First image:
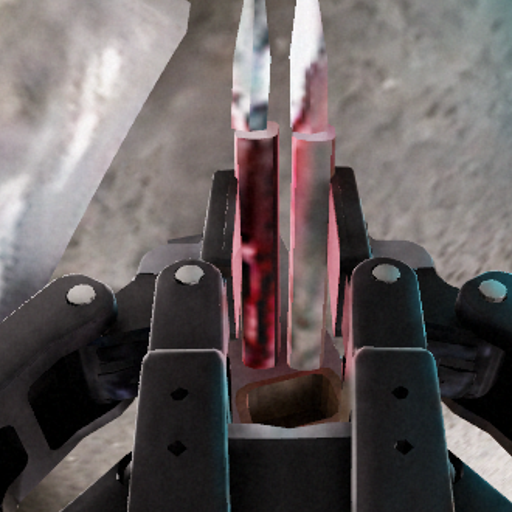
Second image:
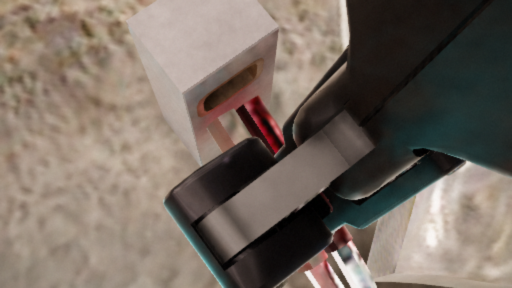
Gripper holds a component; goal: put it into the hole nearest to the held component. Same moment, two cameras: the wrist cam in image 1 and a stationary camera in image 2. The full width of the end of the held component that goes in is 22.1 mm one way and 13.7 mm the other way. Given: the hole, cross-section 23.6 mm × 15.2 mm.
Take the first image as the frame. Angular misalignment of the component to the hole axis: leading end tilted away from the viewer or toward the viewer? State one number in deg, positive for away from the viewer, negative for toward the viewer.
-12
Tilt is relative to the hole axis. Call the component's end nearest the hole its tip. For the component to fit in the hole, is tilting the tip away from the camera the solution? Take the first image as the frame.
Yes
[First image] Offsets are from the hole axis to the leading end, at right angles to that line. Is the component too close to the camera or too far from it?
Too far
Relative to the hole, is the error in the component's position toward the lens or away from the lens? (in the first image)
Away from the lens
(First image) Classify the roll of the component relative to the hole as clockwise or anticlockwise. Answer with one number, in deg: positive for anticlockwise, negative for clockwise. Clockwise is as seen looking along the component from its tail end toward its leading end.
-18
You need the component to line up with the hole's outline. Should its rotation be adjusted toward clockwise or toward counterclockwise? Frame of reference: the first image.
It should be adjusted toward counterclockwise.
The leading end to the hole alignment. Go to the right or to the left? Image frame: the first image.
right
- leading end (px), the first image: (283, 354)
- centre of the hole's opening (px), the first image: (292, 402)
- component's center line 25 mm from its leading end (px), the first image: (284, 276)
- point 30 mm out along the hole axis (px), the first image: (295, 326)
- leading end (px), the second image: (232, 111)
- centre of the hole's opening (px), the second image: (230, 88)
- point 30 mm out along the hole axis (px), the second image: (283, 153)
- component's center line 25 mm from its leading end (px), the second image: (268, 167)
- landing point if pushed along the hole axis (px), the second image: (227, 105)
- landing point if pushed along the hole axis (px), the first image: (283, 361)
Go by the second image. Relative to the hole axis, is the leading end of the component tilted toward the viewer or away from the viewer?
toward
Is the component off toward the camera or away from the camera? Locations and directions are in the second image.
away from the camera
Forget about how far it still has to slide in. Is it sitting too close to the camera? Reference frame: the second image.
No
